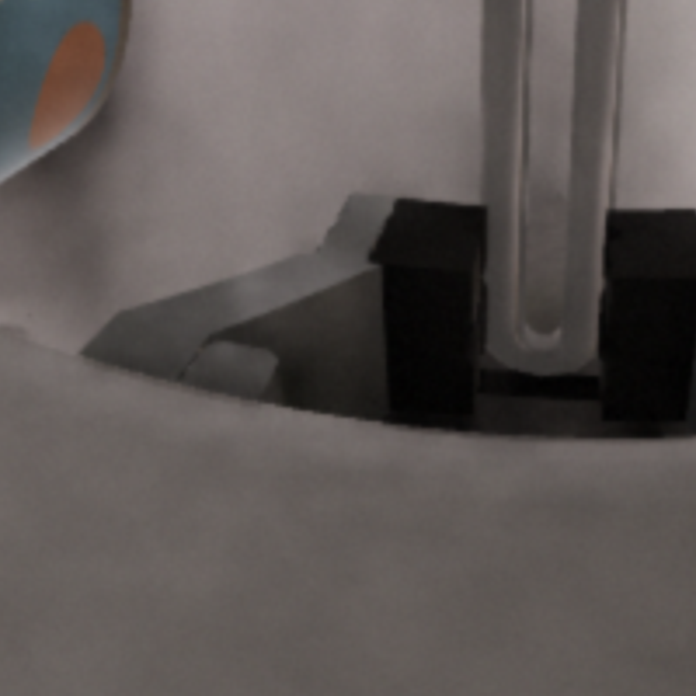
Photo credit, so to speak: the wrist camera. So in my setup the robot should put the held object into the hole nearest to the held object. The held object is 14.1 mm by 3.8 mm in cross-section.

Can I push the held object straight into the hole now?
Not yet. Swing the held object's tail end 6 degrees away from the camera, pivoting on its leading end. Shift the held object 2.7 mm towards the camera. Then guide it straight in.
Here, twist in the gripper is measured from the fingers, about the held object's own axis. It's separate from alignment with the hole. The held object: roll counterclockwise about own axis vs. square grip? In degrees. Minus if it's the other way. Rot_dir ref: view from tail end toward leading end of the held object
-1
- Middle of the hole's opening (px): [539, 385]
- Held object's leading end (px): [541, 370]
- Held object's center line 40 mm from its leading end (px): [552, 65]
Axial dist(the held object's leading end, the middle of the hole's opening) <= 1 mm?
Yes
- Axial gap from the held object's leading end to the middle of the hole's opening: 0.4 mm
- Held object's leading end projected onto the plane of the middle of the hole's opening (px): [541, 373]
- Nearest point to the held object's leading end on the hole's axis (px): [539, 382]
